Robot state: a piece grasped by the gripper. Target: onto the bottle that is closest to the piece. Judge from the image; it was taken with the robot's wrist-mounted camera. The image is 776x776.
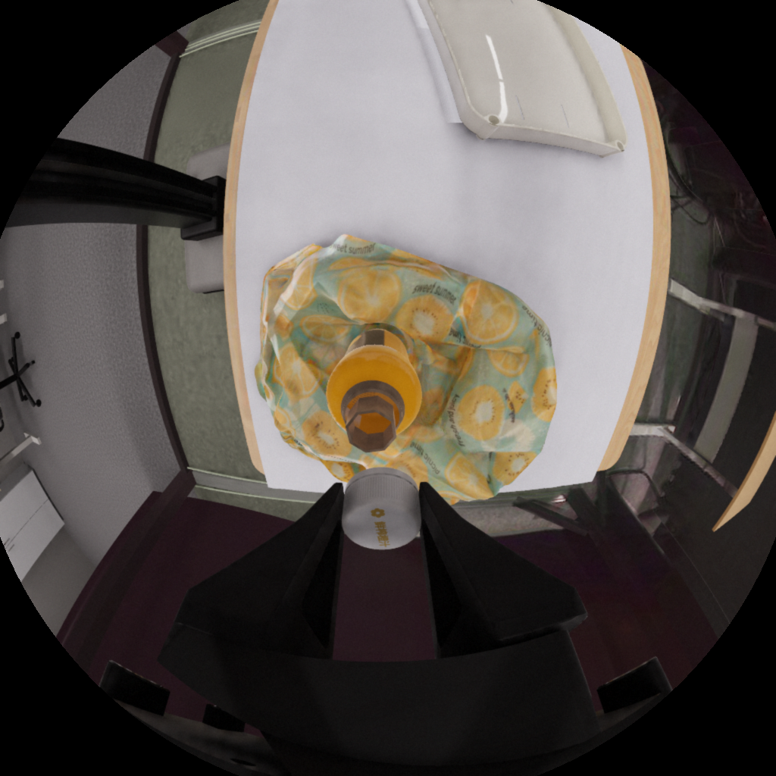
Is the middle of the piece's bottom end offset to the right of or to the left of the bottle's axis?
right
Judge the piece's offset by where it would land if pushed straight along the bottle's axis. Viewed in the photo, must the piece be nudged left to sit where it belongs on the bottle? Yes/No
Yes
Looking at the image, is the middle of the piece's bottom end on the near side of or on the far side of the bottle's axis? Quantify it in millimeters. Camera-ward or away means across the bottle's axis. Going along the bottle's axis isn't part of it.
far side, 11.3 mm
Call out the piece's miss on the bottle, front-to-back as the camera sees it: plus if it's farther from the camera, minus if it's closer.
+11.3 mm
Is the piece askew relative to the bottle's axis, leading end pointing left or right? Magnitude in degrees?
0°
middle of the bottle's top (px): (371, 432)
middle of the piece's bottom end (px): (381, 494)
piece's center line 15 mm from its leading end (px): (381, 521)
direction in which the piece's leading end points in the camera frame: [-0.01, -0.40, 0.92]
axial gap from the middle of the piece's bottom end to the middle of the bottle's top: 32.1 mm
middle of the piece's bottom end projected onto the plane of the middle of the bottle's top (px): (382, 451)
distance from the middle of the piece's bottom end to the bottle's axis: 12.8 mm
